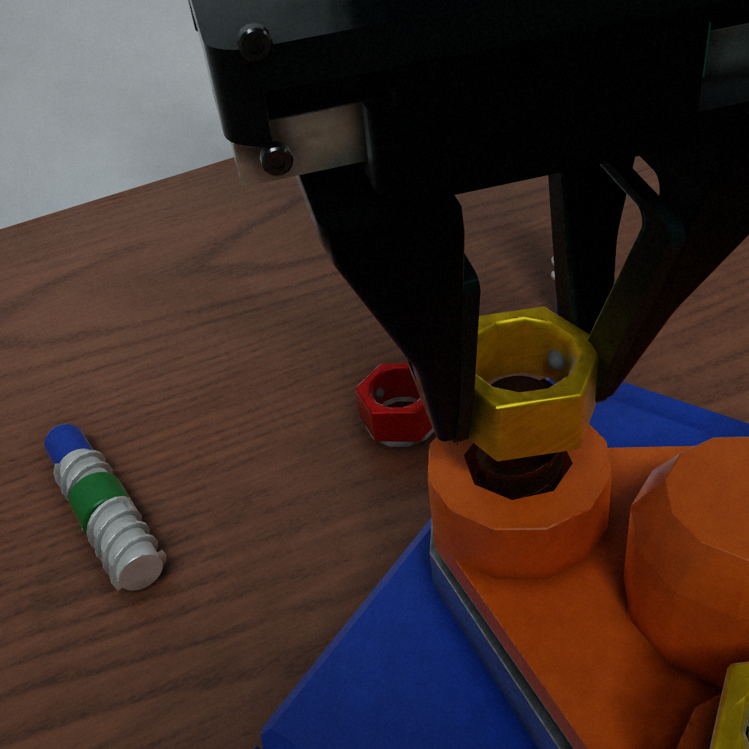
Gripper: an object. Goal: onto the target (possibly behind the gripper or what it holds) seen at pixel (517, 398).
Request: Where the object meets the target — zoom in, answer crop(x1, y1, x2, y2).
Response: crop(400, 250, 660, 510)
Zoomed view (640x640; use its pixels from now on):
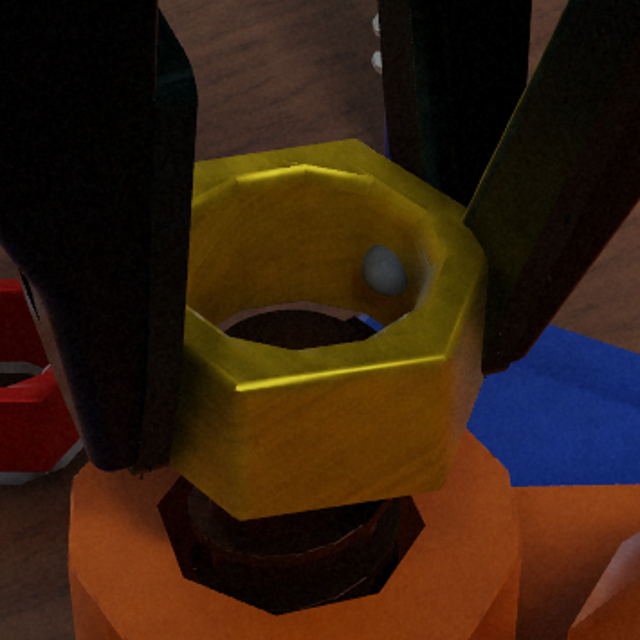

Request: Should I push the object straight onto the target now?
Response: No. Shift the object 0.0053 m further from the camera. Then push it straight on.
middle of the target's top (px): [290, 365]
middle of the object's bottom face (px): [299, 390]
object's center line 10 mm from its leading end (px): [300, 306]
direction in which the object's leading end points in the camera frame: [0.10, 0.75, 0.66]
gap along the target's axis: 0.0018 m
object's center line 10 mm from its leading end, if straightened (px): [298, 305]
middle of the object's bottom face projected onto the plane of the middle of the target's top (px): [299, 405]
